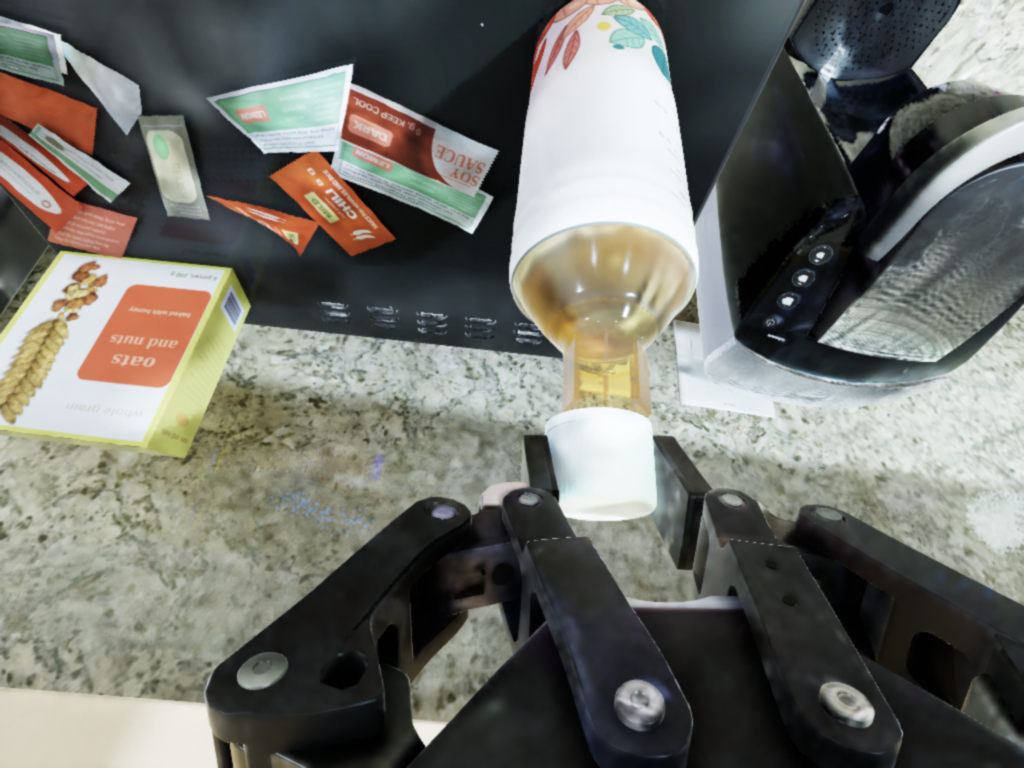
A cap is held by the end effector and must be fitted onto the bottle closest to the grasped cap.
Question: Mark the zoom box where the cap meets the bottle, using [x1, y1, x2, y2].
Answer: [460, 340, 670, 550]
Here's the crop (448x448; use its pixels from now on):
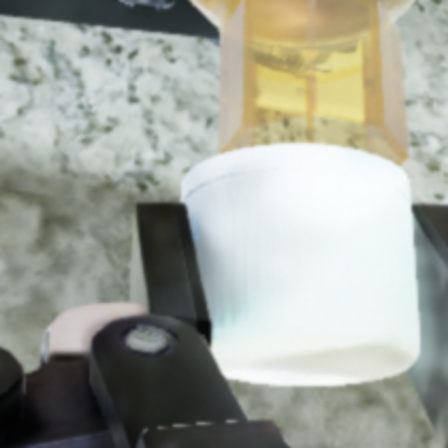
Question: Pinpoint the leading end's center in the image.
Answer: (293, 187)
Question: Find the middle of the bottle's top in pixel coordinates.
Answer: (311, 158)
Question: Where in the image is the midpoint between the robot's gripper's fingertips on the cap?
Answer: (284, 265)
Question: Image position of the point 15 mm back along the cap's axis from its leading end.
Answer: (294, 290)
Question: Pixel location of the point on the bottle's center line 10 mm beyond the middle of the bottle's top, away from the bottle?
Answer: (313, 222)
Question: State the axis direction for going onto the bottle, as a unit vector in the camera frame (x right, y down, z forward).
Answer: [0.07, -0.85, 0.53]
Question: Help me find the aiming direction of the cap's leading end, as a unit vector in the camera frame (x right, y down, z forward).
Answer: [0.06, -0.89, 0.45]
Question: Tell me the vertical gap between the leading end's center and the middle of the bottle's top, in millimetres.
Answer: 4.6
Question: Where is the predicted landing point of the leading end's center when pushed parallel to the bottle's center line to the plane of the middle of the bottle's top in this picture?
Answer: (292, 158)
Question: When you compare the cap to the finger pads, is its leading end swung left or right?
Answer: right
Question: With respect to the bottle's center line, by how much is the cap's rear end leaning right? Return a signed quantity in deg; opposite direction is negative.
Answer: 0
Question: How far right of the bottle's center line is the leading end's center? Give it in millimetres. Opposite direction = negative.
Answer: -2.7
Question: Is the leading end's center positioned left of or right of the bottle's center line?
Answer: left
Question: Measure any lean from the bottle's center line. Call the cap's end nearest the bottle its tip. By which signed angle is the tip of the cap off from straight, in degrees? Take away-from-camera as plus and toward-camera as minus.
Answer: -5°
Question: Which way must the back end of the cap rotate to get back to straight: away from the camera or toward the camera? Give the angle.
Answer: Toward the camera, 5°
